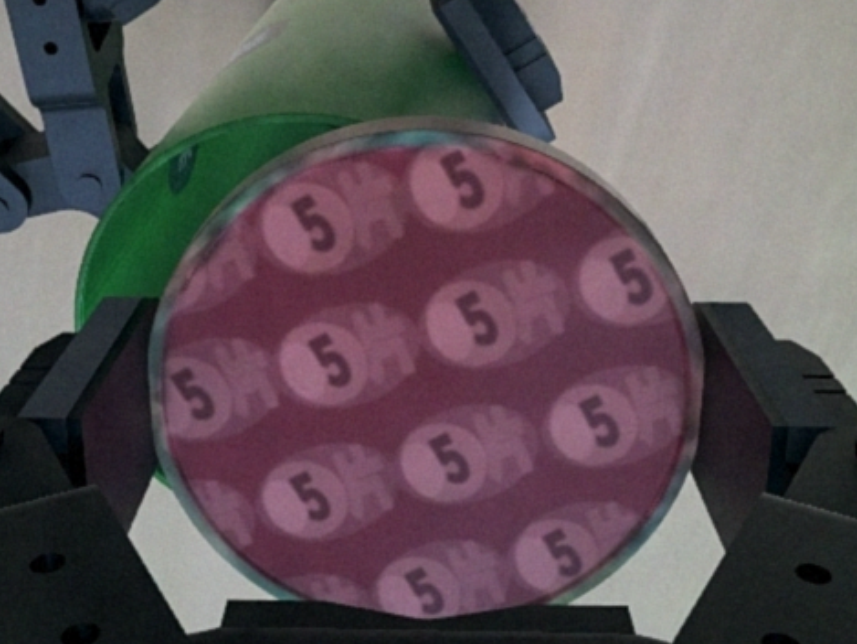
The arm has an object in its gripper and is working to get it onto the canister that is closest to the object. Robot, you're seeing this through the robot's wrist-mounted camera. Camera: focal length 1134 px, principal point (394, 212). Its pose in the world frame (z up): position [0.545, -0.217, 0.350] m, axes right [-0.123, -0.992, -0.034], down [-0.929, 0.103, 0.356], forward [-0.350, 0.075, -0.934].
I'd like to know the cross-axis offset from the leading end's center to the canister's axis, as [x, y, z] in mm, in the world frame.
[2.0, 16.6, 0.0]

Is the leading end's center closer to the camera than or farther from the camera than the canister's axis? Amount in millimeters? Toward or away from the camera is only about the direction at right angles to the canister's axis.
closer, 2.0 mm

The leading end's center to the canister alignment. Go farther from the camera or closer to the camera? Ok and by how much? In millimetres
farther, 2.0 mm

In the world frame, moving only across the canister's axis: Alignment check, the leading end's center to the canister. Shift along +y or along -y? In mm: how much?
+y, 16.6 mm

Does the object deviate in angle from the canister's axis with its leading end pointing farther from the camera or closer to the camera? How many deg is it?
farther, 3.7 deg

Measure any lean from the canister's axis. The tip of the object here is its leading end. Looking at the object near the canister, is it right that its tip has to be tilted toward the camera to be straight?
Yes

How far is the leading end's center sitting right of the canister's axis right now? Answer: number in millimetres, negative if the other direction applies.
16.6

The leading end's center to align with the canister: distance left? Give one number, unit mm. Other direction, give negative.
16.6

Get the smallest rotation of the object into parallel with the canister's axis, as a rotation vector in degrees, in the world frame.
[-1, -4, 0]

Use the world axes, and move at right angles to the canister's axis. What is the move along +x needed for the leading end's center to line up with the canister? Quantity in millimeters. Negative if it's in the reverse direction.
2.0
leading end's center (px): (423, 375)
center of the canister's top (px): (306, 342)
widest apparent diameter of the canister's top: 474 px
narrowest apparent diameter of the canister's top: 418 px
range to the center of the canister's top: 16.2 cm
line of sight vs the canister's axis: 28.1 deg
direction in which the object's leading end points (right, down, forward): [0.03, -0.30, 0.95]
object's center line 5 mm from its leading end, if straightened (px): (423, 394)
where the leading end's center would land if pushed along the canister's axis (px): (424, 343)
